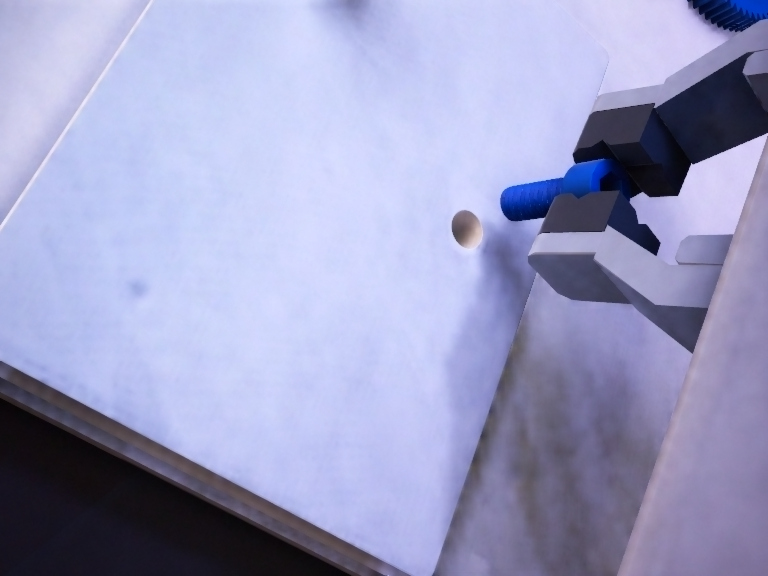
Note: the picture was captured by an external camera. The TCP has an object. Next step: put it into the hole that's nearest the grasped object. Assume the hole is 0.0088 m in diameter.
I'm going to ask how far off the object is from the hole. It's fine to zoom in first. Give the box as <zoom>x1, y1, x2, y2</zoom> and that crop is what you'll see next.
<zoom>400, 120, 650, 370</zoom>
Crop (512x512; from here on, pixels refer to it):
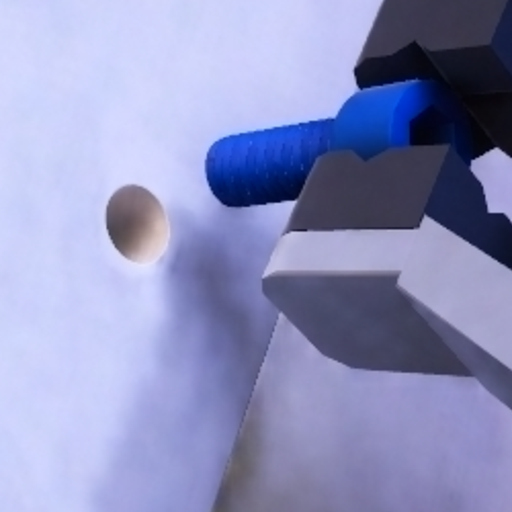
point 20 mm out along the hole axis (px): [259, 179]
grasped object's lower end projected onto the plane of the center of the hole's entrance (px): [177, 192]
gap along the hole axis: 0.0092 m
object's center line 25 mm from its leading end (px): [410, 145]
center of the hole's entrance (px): [138, 224]
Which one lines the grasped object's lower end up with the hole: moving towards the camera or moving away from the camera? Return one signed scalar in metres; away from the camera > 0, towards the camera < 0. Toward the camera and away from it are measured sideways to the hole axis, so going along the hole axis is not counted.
-0.0072
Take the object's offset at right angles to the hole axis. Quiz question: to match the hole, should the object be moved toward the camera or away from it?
Toward it
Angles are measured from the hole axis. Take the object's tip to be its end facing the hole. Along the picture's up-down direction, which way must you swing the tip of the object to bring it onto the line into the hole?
Downward
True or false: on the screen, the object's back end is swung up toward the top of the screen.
False
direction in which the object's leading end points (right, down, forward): [-0.59, 0.03, 0.81]
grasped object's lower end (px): [231, 171]
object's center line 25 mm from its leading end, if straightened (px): [399, 107]
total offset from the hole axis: 0.0075 m
